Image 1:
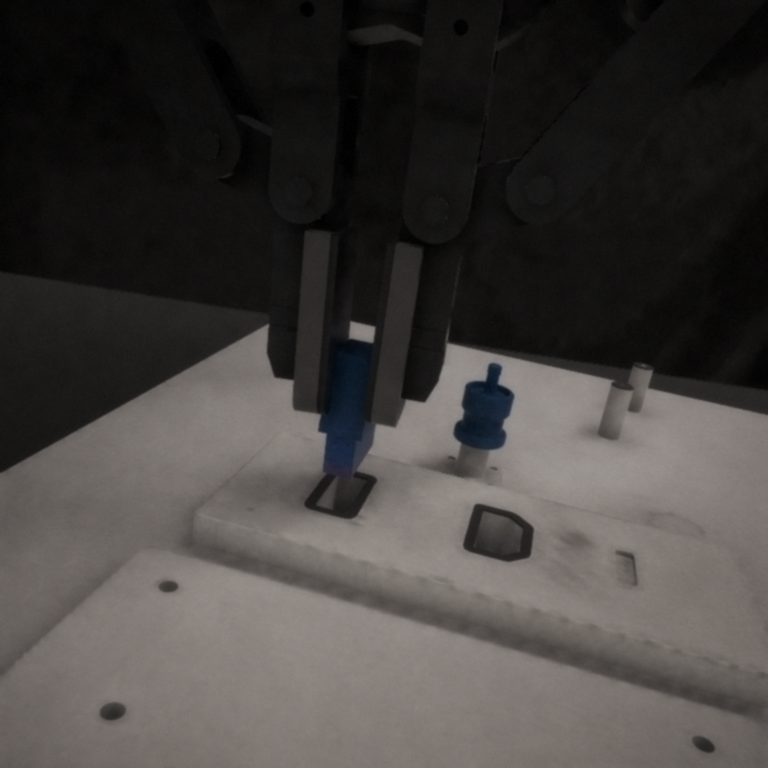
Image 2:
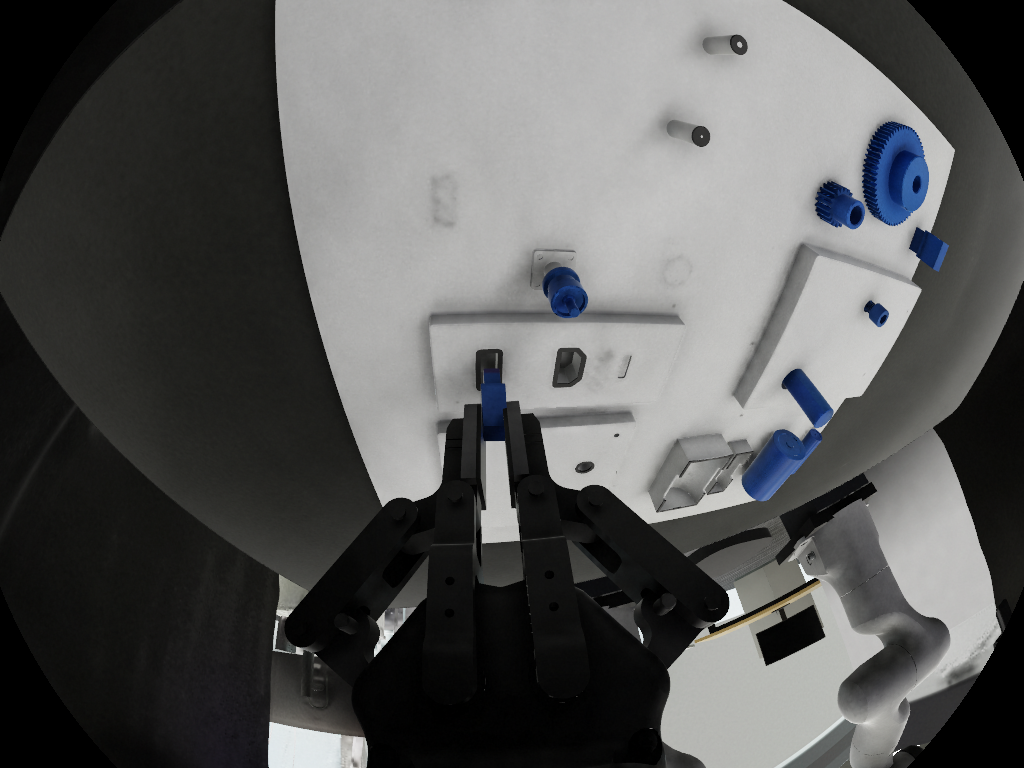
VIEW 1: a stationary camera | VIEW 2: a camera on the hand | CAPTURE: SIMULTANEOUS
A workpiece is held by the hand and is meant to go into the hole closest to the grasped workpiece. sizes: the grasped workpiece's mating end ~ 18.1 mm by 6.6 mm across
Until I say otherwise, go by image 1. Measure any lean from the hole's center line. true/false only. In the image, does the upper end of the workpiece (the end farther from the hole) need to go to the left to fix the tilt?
false

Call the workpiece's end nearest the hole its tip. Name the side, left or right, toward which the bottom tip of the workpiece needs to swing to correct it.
left

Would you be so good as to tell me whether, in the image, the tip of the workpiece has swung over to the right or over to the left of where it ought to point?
It has swung 1.8° over to the right.

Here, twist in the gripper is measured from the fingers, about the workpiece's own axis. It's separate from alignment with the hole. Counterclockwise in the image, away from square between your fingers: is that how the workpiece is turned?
No

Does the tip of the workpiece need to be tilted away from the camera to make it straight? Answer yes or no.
no

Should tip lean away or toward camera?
toward

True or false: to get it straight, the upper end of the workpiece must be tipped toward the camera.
False
